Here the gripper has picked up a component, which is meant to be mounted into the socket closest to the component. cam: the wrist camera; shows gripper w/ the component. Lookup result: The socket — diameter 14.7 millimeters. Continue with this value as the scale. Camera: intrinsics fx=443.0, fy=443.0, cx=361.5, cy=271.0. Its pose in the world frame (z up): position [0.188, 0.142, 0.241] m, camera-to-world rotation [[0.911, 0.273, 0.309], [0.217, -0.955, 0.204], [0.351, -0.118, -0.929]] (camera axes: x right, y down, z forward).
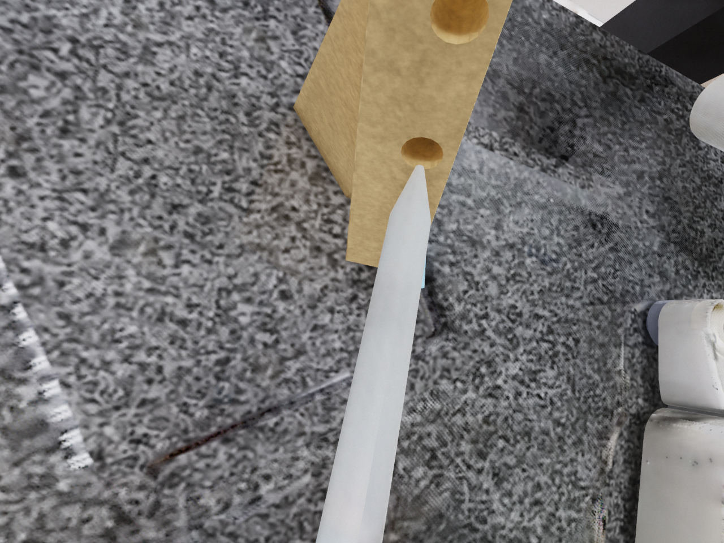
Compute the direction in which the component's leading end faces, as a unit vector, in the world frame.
[0.10, 0.96, -0.28]
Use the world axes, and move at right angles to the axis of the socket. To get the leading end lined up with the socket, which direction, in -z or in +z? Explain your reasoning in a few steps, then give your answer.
Move right ≈ -0.2 mm, along [0.92, 0.01, 0.40]
Move away from the camera ≈ 2.2 mm, along [0.38, -0.32, -0.87]
z: -0.2 × 0.4 + 2.2 × -0.87 = -2.0 mm
Answer: -z
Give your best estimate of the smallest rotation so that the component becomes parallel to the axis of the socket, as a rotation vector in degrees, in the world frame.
[-1, 0, -1]
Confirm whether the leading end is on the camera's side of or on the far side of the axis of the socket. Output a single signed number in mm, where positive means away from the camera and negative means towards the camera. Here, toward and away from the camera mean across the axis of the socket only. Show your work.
Leading end at (419, 168), socket at (421, 153)
Gap along the axis ≈ 9.0 mm
Pushed straight in, it lands at (423, 149)
Its miss has a component of 4.7 px towards the camera
Scale that way ≈ 2.17 px/mm
Offset = 4.7 / 2.17 = 2.2 mm
Answer: -2.2
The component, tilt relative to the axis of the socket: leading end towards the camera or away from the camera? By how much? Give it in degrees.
Towards, 1 deg
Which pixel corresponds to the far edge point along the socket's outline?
(419, 168)
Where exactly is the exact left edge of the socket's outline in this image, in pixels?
(400, 150)
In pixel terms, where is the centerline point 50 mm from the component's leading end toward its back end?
(394, 299)
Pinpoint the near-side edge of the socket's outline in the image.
(425, 137)
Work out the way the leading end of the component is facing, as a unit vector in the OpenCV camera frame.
[0.20, -0.85, 0.48]
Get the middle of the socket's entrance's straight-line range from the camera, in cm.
16.2 cm
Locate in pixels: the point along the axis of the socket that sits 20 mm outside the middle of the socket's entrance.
(413, 196)
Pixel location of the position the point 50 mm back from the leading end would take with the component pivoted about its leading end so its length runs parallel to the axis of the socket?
(394, 297)
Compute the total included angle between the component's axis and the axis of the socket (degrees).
1 deg
